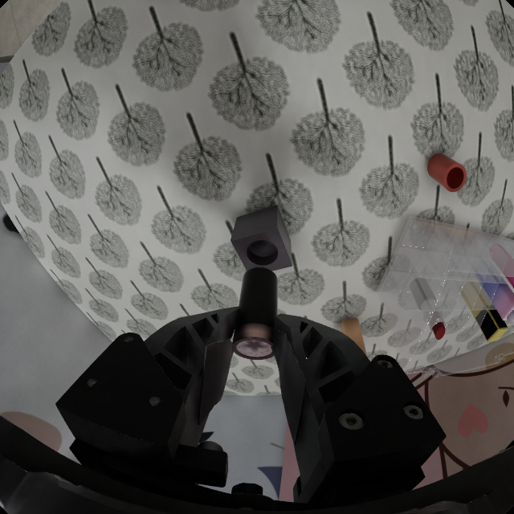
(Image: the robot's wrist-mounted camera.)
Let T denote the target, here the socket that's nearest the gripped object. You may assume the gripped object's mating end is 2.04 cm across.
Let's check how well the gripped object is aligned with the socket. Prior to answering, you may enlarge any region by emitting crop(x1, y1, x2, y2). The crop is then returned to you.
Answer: crop(180, 200, 350, 370)
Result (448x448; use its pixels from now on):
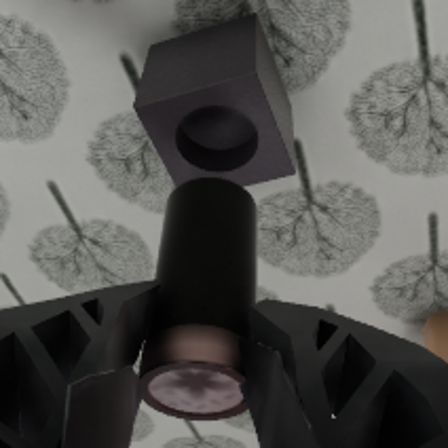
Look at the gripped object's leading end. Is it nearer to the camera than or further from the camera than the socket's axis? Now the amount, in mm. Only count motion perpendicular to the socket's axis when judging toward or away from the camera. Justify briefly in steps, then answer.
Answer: Leading end at [211, 211], socket at [216, 140]
Gap along the axis ≈ 31.7 mm
Pushed straight in, it lands at [218, 126]
Its miss has a component of 14.0 px nearer to the camera
Scale that way ≈ 3.06 px/mm
Offset = 14.0 / 3.06 = 4.6 mm
Answer: nearer, 4.6 mm
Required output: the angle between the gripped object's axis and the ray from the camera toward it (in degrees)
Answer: 44°
